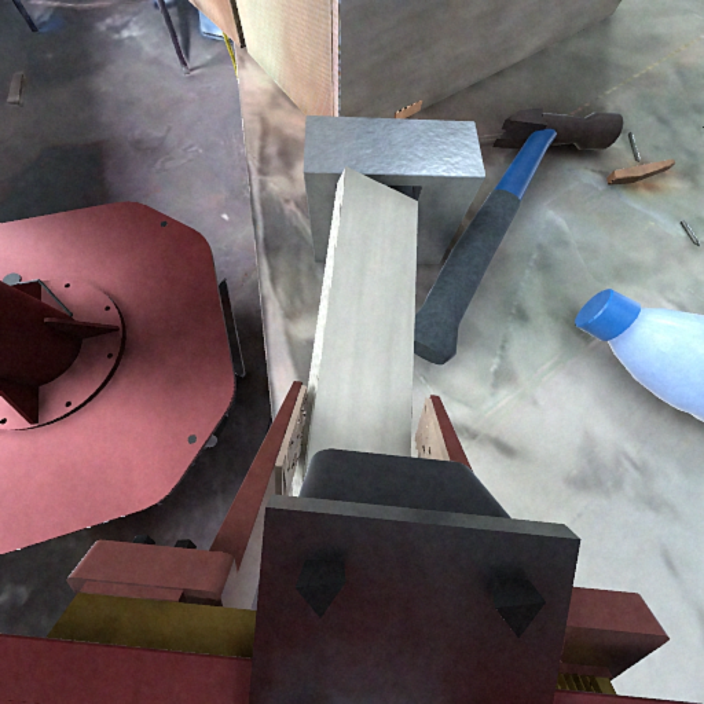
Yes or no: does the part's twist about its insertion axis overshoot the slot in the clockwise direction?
Yes
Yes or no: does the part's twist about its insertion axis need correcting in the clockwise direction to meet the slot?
No
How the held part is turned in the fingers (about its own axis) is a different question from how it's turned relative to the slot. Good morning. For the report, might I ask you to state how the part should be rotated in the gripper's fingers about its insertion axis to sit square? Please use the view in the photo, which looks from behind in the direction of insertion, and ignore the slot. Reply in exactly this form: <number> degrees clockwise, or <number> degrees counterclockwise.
23 degrees counterclockwise
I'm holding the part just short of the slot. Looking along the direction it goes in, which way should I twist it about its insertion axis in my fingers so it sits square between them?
Counterclockwise
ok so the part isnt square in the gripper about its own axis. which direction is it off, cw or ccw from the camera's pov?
cw
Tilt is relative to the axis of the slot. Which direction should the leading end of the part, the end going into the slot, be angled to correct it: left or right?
left
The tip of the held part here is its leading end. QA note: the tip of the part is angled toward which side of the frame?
Right
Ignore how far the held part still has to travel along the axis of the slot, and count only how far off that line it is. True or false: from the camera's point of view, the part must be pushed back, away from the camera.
True
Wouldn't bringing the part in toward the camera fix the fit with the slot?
No
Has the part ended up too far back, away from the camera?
No
